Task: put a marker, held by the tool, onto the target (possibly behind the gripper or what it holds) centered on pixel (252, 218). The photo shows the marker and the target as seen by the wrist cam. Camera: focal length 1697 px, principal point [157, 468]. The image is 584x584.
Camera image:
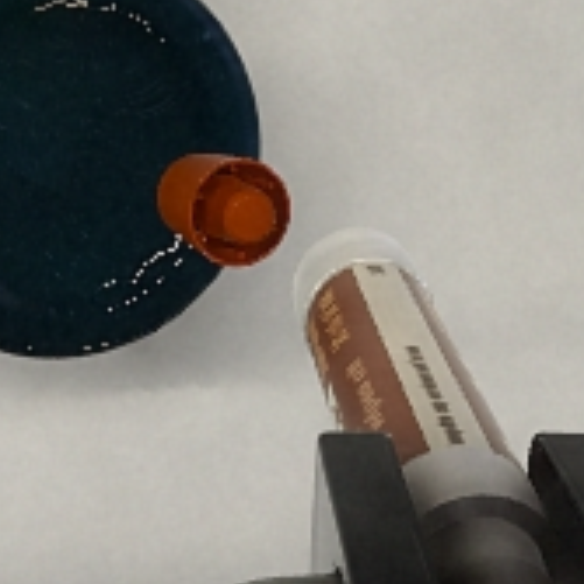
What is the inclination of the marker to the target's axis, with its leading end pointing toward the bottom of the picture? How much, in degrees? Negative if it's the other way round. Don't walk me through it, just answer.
-12
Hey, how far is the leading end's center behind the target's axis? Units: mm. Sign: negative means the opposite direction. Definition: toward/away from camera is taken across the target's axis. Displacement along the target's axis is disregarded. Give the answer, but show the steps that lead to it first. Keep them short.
Leading end at [354, 287], target at [252, 218]
Gap along the axis ≈ 37.3 mm
Pushed straight on, it lands at [261, 248]
Its miss has a component of 20.1 px away from the viewer
Scale that way ≈ 5.66 px/mm
Offset = 20.1 / 5.66 = 3.6 mm
Answer: 3.6
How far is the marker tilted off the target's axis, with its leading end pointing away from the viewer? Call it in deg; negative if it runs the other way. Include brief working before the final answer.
Leading end at [354, 287]
50 mm back along its center line: [407, 413]
If it were straight, that would be at [529, 362]
The difference has a component of 80.8 px toward the viewer
At about 7.44 px/mm, that's 80.8 / 7.44 = 10.9 mm
Its back end leans asin(10.9 / 50) = 13° that way, so its leading end points away from the viewer
Answer: 13
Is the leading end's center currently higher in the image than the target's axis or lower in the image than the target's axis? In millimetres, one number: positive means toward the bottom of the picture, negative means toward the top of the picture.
3.9
